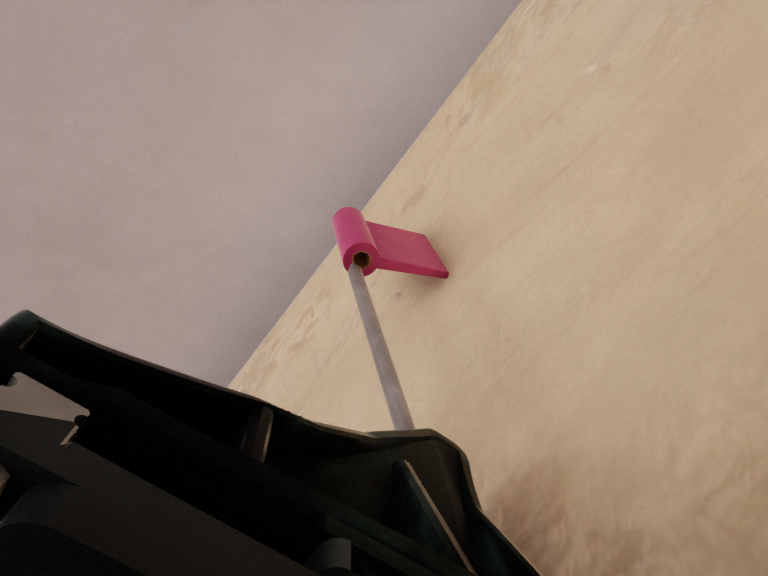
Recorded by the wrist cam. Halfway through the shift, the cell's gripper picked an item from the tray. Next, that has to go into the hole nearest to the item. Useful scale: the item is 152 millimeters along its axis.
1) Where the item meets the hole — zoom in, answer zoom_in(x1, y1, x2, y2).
zoom_in(300, 220, 400, 320)
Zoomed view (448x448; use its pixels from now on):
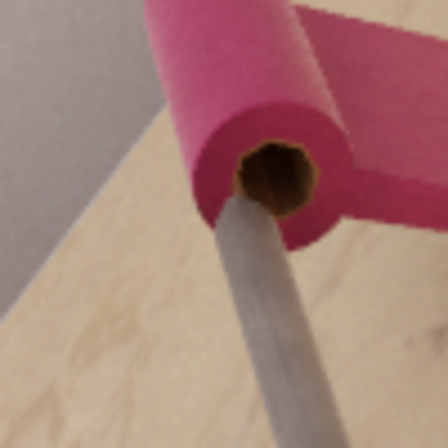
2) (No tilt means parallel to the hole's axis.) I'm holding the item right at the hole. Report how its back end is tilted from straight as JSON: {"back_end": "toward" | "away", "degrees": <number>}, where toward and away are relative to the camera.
{"back_end": "away", "degrees": 4.8}
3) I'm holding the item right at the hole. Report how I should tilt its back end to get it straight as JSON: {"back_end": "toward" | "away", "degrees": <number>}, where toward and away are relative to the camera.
{"back_end": "toward", "degrees": 4.8}
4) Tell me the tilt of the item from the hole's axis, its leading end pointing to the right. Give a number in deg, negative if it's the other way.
-0.1
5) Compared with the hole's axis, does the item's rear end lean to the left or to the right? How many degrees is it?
Right, 0.1 degrees
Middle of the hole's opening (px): (275, 179)
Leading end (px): (235, 200)
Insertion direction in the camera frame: [-0.17, -0.44, 0.88]
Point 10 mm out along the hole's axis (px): (289, 219)
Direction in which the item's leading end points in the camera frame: [-0.19, -0.51, 0.84]
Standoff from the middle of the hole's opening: 0.32 cm
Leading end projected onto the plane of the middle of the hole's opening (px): (231, 188)
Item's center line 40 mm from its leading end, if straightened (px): (292, 381)
